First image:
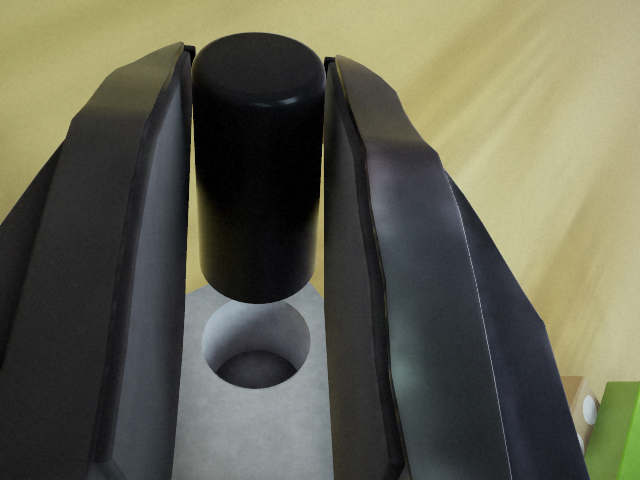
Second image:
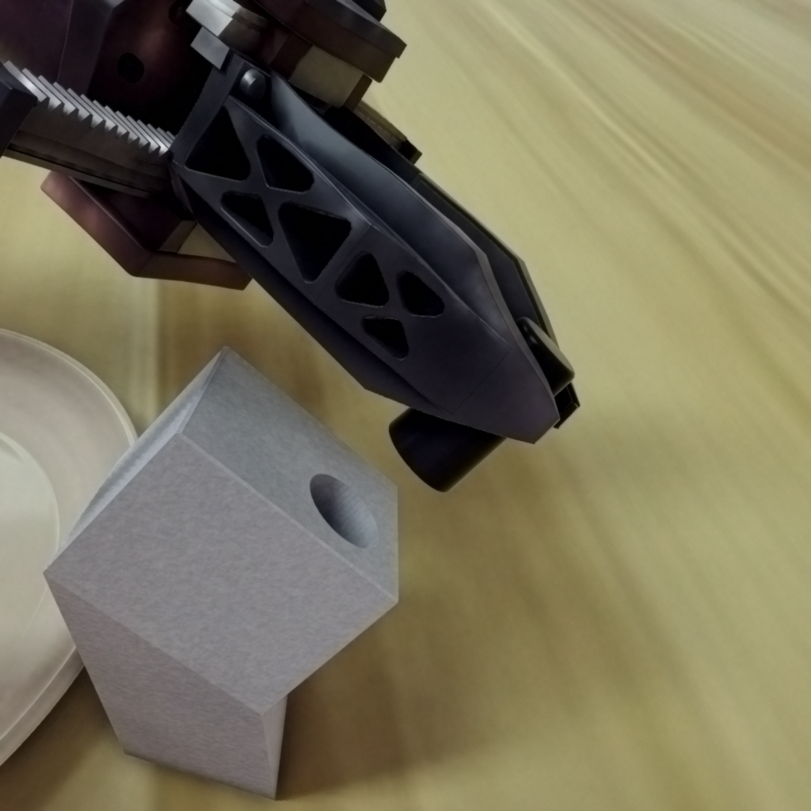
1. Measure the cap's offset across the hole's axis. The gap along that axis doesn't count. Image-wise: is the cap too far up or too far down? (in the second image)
Too far down

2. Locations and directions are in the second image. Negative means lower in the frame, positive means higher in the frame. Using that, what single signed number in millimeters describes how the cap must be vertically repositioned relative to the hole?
+1.9 mm

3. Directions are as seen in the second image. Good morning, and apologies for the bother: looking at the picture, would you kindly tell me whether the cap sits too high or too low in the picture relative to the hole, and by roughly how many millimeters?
Too low, by 1.9 mm
